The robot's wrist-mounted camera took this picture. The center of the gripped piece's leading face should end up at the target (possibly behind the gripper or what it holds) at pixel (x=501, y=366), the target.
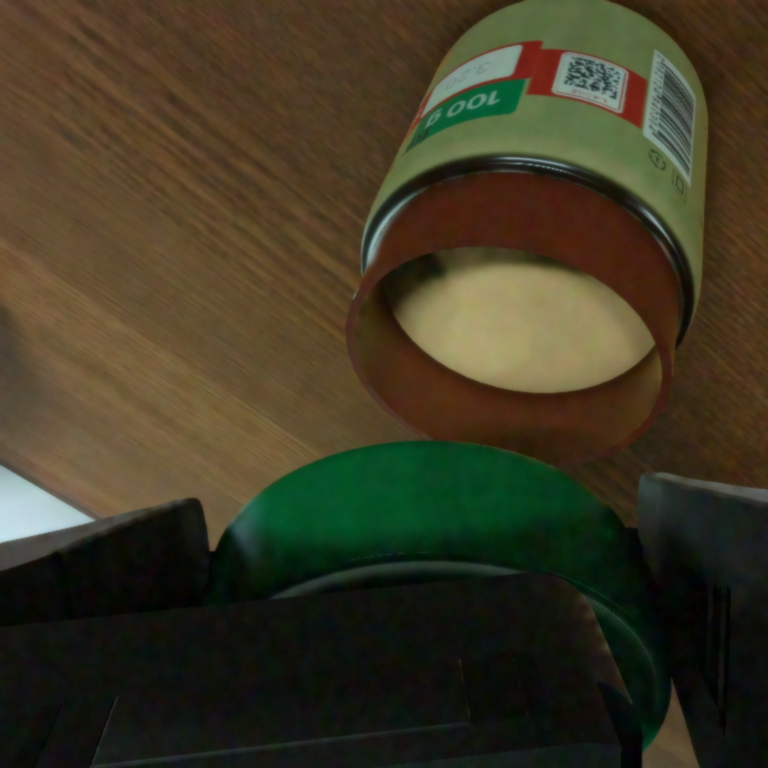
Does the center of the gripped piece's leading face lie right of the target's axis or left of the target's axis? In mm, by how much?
Left, 2.8 mm
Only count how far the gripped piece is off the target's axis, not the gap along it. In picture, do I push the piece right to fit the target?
Yes
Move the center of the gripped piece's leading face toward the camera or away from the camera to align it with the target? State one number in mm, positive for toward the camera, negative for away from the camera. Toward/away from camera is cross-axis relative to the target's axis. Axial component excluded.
6.5
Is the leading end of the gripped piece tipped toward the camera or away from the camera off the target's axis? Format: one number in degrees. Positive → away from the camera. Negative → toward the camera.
13
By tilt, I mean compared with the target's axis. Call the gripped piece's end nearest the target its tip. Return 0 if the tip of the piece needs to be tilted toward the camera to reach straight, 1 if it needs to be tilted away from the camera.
0
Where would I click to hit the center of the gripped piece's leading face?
(423, 598)
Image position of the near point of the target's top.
(535, 243)
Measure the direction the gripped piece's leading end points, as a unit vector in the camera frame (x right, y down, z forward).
[0.01, -0.62, 0.78]
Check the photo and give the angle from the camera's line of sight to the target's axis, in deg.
48 degrees
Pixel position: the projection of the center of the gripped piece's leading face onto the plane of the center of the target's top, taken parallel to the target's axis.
(481, 385)
